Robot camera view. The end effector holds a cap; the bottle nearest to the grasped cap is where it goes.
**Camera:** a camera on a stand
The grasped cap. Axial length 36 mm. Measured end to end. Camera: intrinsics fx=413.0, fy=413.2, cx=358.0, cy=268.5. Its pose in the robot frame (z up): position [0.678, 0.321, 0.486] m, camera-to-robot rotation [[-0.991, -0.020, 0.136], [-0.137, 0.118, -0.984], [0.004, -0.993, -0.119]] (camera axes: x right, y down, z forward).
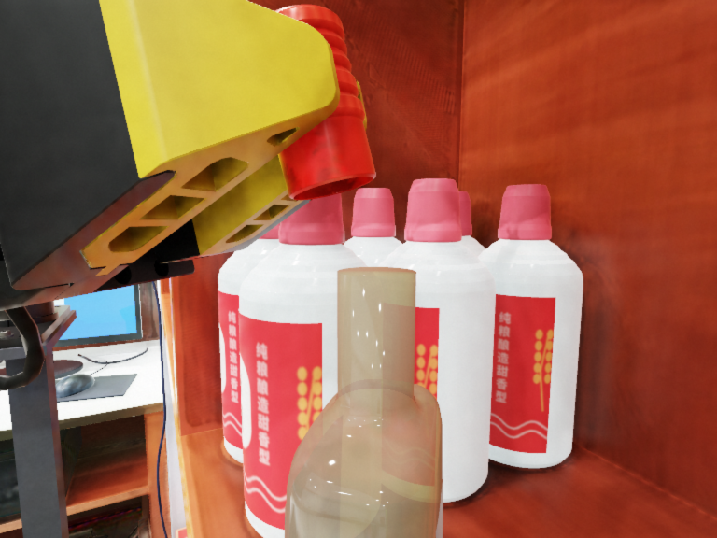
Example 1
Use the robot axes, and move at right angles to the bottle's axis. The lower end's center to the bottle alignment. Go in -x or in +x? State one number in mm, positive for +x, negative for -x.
-10.3
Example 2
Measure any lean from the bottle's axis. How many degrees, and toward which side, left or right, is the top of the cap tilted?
14 degrees, left
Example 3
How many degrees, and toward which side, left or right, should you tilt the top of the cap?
14 degrees, right
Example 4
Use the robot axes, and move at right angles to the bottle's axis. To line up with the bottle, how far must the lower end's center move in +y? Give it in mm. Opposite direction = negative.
0.5
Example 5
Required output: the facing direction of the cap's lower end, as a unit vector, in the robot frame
[-0.26, 0.03, -0.97]
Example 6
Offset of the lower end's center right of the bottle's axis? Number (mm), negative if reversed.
-10.1
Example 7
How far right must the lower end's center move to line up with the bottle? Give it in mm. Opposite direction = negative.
10.1
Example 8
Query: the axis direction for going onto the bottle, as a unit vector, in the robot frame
[0.00, 0.00, -1.00]
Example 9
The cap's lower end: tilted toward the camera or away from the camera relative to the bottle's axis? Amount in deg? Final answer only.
4° toward
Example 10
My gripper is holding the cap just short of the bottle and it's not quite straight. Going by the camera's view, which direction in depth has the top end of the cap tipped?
Away from the camera
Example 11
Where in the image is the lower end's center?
(333, 189)
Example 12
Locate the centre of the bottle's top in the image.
(376, 271)
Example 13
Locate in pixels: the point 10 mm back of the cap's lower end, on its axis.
(322, 146)
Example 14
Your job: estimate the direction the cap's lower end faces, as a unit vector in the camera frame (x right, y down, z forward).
[0.25, 0.97, 0.05]
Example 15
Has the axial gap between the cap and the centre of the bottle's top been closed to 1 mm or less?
no
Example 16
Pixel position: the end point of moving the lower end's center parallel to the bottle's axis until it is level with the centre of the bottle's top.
(333, 270)
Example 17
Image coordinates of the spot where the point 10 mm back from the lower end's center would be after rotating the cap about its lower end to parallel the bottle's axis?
(333, 144)
